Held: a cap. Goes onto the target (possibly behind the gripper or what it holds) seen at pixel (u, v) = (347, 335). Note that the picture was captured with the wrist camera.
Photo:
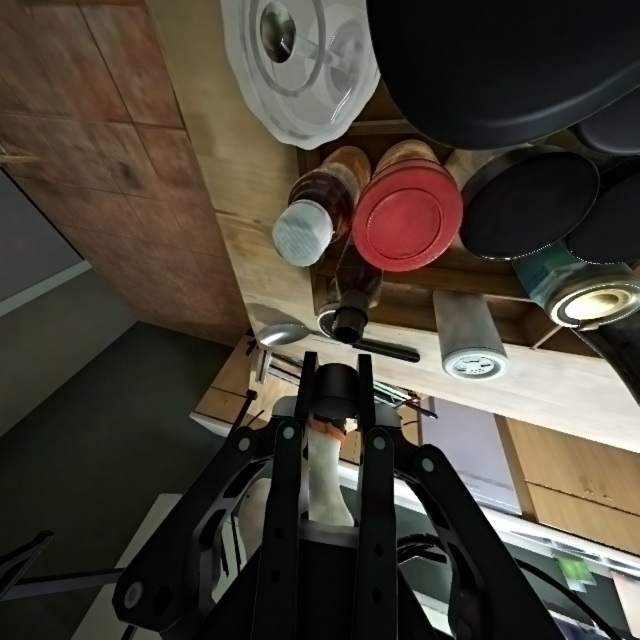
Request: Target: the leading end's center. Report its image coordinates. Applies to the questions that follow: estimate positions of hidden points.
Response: (337, 375)
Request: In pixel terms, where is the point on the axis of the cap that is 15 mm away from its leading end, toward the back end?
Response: (335, 399)
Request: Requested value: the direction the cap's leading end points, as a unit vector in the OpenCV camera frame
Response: [0.11, -0.68, 0.72]
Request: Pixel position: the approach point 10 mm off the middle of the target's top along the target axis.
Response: (344, 346)
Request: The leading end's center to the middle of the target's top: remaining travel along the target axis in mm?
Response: 32.2 mm
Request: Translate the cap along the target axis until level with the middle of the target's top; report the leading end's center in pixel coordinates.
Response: (346, 334)
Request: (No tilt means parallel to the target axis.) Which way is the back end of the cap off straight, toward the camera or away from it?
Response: Toward the camera, by 5°.
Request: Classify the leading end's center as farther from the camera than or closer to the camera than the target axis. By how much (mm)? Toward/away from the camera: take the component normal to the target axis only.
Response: 0.4 mm closer
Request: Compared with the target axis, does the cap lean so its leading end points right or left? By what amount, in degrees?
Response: 9° left
